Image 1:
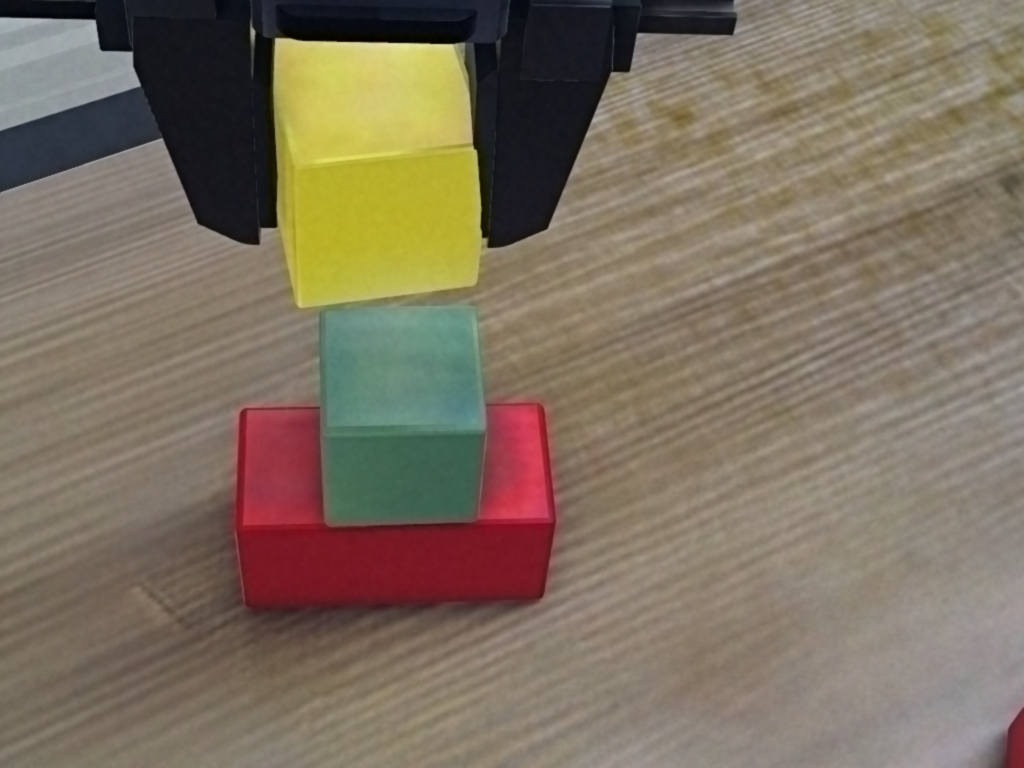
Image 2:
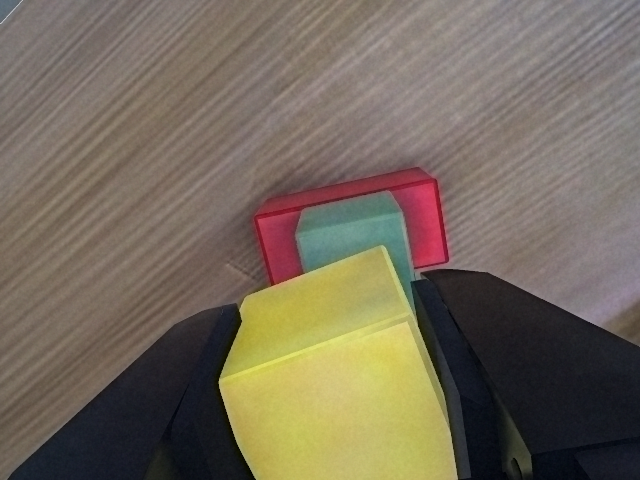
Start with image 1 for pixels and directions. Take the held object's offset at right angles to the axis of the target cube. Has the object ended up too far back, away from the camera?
Yes
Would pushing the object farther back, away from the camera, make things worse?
Yes
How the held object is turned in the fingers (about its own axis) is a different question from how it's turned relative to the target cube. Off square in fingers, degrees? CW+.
-10.1°
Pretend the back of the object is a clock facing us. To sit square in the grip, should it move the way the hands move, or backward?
It should move the way the hands move, 10.1°.
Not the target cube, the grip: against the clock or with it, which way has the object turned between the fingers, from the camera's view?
against
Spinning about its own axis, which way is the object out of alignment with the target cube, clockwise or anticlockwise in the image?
It's out anticlockwise.
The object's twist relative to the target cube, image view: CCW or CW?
CCW
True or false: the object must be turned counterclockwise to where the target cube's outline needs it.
False
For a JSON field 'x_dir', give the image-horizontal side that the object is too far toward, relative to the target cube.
left
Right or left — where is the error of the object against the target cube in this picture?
Left
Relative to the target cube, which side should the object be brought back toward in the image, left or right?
Right
